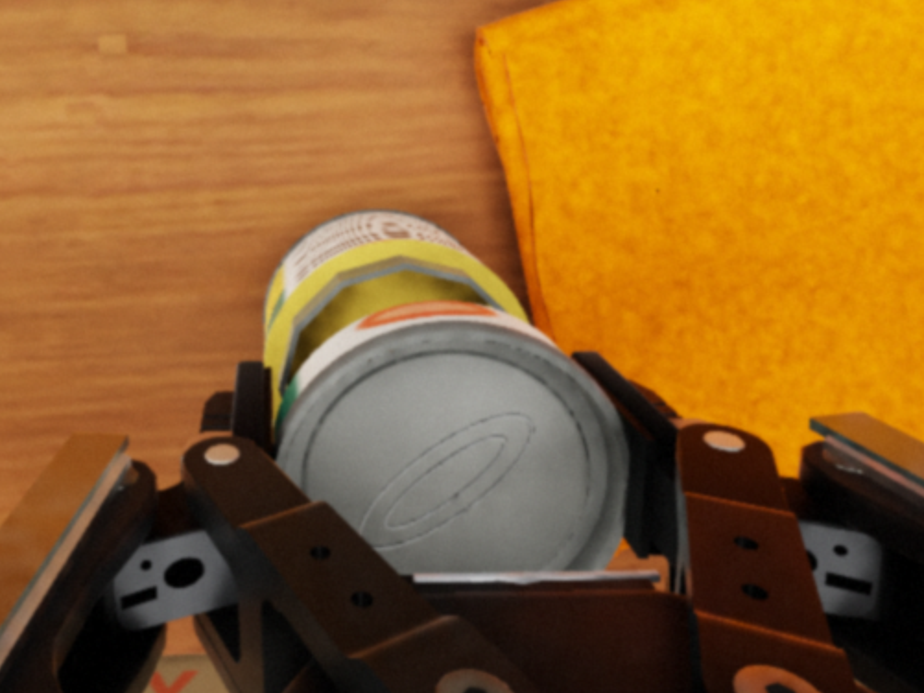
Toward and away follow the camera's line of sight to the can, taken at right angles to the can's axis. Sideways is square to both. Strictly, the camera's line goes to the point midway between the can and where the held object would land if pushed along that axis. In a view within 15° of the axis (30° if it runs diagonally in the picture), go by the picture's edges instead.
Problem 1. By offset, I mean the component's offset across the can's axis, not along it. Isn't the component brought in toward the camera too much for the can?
No
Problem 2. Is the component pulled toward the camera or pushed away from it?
pushed
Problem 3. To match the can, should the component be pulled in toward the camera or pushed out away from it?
Pulled in
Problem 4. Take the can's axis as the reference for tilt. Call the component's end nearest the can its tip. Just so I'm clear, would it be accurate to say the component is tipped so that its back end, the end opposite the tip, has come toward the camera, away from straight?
No
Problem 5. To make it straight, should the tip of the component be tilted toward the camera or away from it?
The tip should be tilted 4° away from the camera.
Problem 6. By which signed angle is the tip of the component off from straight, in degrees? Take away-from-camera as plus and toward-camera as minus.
-4°
